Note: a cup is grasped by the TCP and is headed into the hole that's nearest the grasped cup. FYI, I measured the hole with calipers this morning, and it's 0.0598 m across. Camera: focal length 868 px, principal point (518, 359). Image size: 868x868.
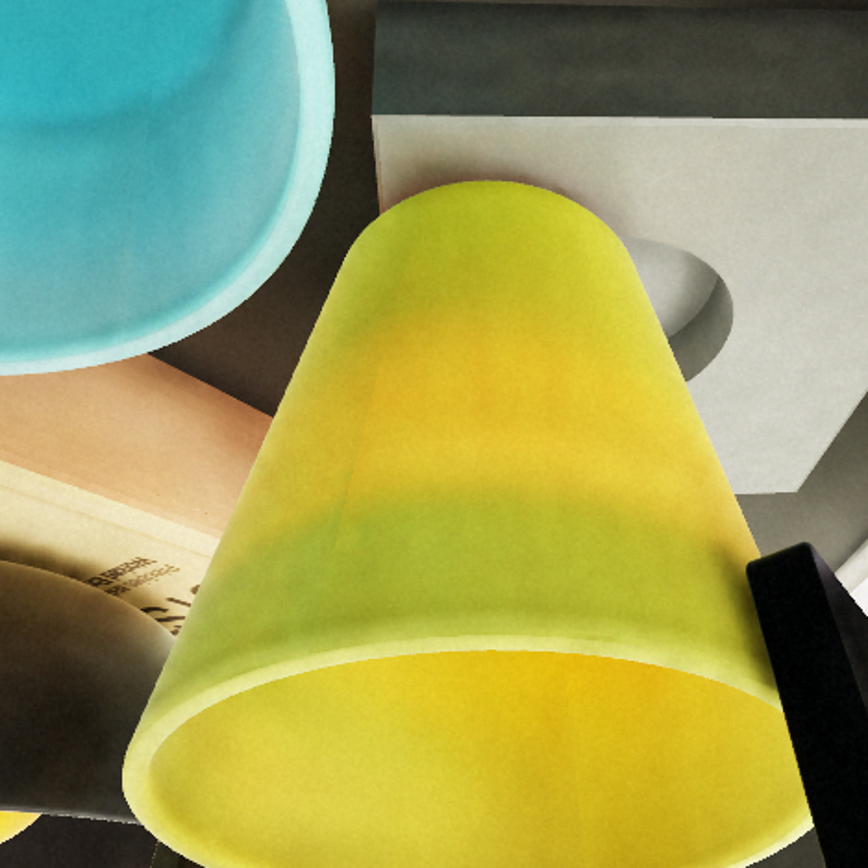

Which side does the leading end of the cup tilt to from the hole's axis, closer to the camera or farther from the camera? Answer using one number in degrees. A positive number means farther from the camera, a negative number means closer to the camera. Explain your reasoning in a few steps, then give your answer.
Leading end at (489, 307)
50 mm back along its center line: (488, 538)
If it were straight, that would be at (505, 568)
The difference has a component of 26.0 px closer to the camera
At about 2.83 px/mm, that's 26.0 / 2.83 = 9.2 mm
Its back end leans asin(9.2 / 50) = 11° that way, so its leading end points farther from the camera
=> 11
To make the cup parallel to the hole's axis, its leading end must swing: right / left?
Left
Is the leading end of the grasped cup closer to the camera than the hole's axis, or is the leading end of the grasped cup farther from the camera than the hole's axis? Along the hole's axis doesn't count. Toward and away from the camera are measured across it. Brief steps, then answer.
Leading end at (489, 307), hole at (589, 338)
Gap along the axis ≈ 5.9 mm
Pushed straight in, it lands at (487, 283)
Its miss has a component of 65.9 px closer to the camera
Scale that way ≈ 3.19 px/mm
Offset = 65.9 / 3.19 = 20.7 mm
=> Closer
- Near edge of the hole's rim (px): (585, 237)
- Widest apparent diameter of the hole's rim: 290 px
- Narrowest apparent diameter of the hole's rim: 175 px
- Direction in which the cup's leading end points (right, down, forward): [-0.02, -0.69, 0.72]
